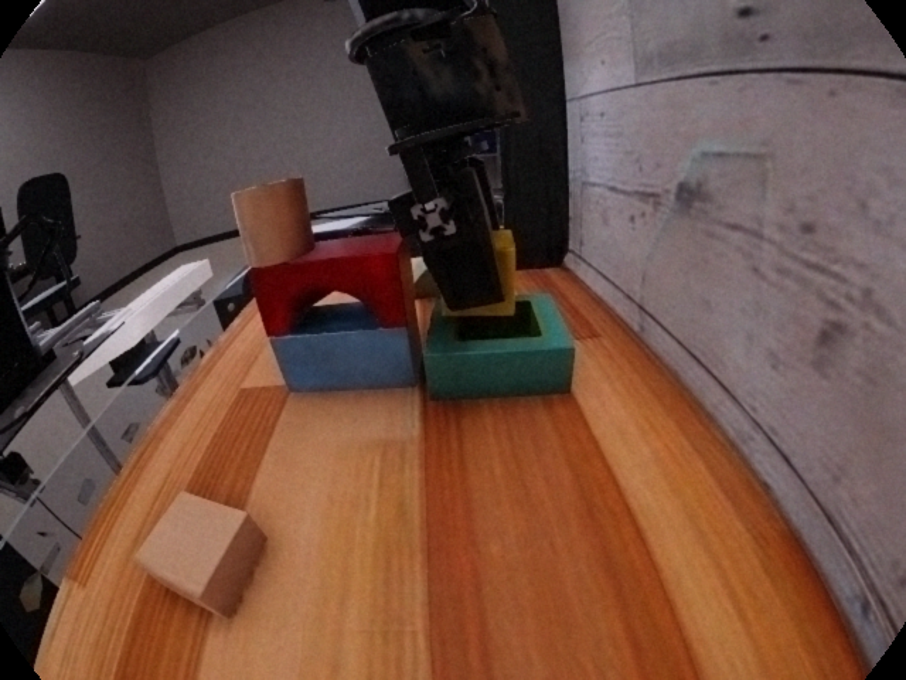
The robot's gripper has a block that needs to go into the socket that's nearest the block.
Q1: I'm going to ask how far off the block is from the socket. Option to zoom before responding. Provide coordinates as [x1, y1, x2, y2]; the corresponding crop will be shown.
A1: [390, 220, 580, 410]
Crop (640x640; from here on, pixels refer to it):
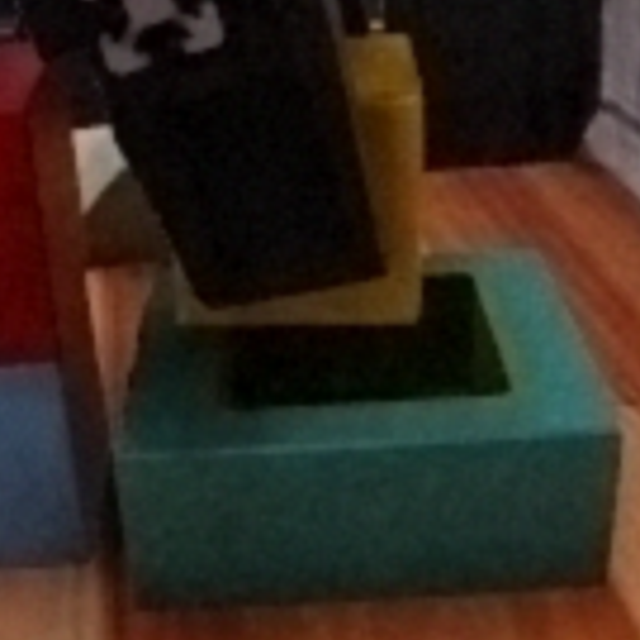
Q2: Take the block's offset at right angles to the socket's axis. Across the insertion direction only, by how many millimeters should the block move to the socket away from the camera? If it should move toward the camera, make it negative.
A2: -11 mm
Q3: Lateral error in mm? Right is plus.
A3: -7 mm
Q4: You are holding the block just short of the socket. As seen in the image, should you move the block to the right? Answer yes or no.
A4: Yes
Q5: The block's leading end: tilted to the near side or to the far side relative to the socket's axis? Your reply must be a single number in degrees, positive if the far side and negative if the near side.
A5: 0.7
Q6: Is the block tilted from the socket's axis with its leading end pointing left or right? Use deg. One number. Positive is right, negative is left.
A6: -1.7
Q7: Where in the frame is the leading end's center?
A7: (300, 278)
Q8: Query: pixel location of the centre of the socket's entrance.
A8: (356, 334)
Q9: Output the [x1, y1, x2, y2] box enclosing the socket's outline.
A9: [214, 272, 513, 410]
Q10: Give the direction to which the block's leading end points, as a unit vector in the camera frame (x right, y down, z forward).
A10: [0.06, 0.86, 0.51]
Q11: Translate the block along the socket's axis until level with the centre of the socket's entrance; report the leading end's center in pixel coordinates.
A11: (302, 299)
